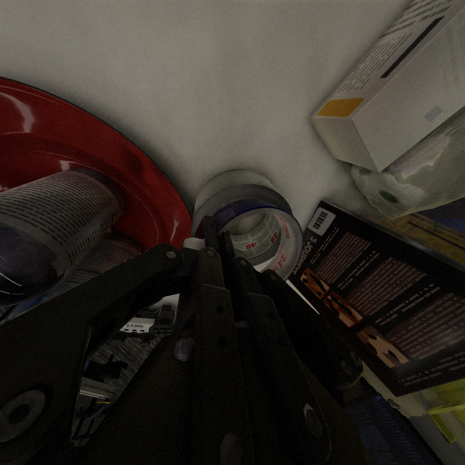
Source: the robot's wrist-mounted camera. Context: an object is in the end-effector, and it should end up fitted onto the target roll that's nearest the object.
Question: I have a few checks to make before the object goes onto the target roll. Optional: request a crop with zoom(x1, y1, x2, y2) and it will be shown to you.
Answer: zoom(140, 150, 340, 350)
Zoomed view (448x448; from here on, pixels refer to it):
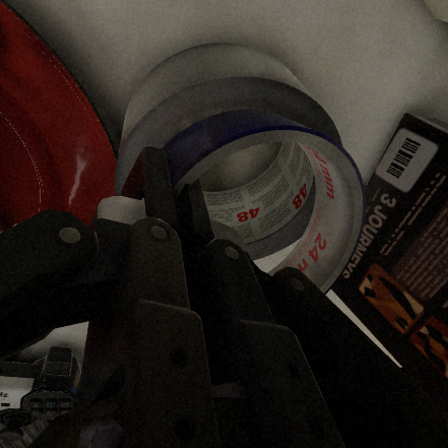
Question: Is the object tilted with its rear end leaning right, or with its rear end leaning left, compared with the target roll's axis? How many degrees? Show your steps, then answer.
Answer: Leading end at [236, 214]
20 mm back along its center line: [257, 239]
If it were straight, that would be at [245, 249]
The difference has a component of 14.7 px right
At about 2.73 px/mm, that's 14.7 / 2.73 = 5.4 mm
Its rear end leans asin(5.4 / 20) = 16° that way, so its leading end points left
=> 16° right
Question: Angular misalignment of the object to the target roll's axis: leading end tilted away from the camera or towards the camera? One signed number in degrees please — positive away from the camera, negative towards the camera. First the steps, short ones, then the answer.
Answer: Leading end at [236, 214]
20 mm back along its center line: [257, 239]
If it were straight, that would be at [245, 249]
The difference has a component of 5.1 px towards the camera
At about 1.88 px/mm, that's 5.1 / 1.88 = 2.7 mm
Its rear end leans asin(2.7 / 20) = 8° that way, so its leading end points away from the camera
=> +8
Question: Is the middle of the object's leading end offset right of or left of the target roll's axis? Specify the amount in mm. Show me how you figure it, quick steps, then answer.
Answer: Leading end at [236, 214], target roll at [231, 188]
Gap along the axis ≈ 17.2 mm
Pushed straight on, it lands at [229, 189]
Its miss has a component of 2.2 px left
Scale that way ≈ 2.21 px/mm
Offset = 2.2 / 2.21 = 1.0 mm
=> 1.0 mm left
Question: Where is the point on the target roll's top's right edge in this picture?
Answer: [345, 158]
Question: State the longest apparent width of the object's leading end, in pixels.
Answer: 212
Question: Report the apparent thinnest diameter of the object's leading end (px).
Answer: 171
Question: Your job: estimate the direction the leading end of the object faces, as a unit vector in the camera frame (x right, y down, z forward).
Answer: [-0.33, -0.38, 0.86]
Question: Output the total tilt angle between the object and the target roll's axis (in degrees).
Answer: 17
